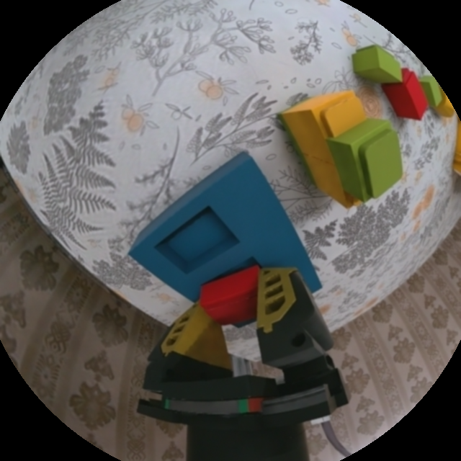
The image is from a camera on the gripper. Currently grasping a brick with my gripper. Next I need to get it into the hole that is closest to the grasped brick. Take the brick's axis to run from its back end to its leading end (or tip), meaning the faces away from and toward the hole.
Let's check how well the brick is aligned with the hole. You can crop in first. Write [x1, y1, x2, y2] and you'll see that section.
[160, 200, 310, 350]
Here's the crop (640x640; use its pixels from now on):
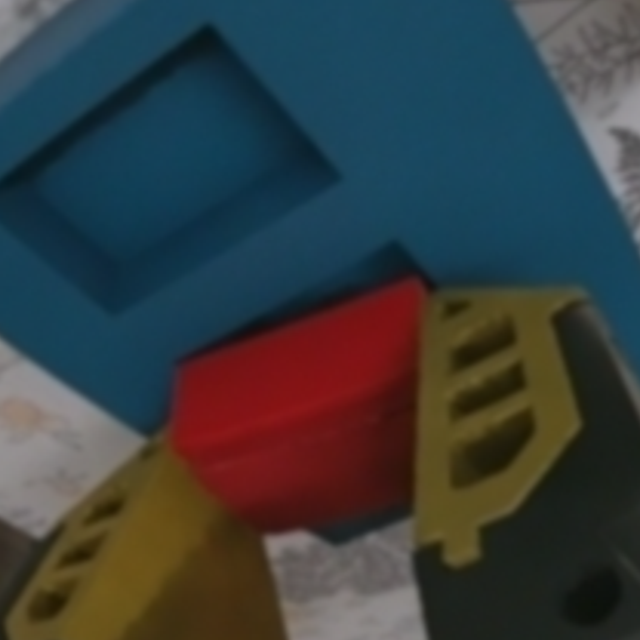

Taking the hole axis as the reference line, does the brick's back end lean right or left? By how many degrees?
left, 4 degrees

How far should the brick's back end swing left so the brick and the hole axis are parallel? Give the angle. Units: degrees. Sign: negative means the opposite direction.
-4

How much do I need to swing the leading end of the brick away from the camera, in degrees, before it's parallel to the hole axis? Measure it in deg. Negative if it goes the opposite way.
-2

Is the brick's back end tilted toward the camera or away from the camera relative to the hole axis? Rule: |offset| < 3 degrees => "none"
none

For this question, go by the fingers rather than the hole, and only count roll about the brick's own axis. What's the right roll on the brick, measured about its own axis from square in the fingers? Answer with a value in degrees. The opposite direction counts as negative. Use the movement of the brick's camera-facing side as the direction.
+8

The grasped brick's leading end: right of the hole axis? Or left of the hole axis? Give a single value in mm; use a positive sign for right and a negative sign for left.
-0.4

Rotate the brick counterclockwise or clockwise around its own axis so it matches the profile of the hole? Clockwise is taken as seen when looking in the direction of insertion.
counterclockwise

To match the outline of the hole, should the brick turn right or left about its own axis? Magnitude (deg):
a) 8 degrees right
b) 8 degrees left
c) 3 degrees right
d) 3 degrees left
b

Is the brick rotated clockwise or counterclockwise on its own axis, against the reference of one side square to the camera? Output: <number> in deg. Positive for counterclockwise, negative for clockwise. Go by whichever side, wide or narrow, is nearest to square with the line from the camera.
+23

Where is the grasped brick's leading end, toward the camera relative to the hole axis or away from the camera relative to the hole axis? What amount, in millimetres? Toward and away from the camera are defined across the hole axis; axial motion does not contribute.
away, 0.1 mm

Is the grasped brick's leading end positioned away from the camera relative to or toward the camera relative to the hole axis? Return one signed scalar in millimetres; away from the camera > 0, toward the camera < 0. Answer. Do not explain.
+0.1
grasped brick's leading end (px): [330, 374]
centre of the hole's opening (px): [329, 352]
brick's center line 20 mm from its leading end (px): [336, 461]
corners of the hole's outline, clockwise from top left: [172, 362], [396, 238], [480, 335], [277, 437]
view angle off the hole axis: 50 degrees
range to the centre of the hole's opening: 14.7 cm
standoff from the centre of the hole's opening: 5.4 mm
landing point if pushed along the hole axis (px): [327, 353]
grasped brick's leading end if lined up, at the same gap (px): [332, 373]
